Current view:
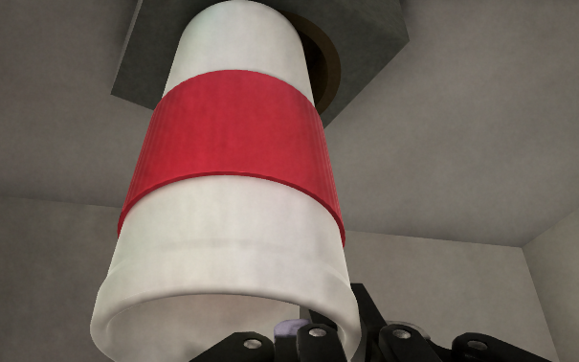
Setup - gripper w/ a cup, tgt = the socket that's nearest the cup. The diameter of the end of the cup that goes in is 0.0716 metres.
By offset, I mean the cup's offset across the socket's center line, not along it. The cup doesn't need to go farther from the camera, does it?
Yes, it does.

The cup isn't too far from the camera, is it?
No, it isn't.

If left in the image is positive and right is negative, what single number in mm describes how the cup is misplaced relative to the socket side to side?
+11.8 mm

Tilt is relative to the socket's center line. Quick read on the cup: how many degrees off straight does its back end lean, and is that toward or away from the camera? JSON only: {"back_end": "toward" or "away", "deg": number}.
{"back_end": "toward", "deg": 4}

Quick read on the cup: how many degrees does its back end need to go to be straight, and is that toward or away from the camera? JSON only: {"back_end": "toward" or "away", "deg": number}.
{"back_end": "away", "deg": 4}
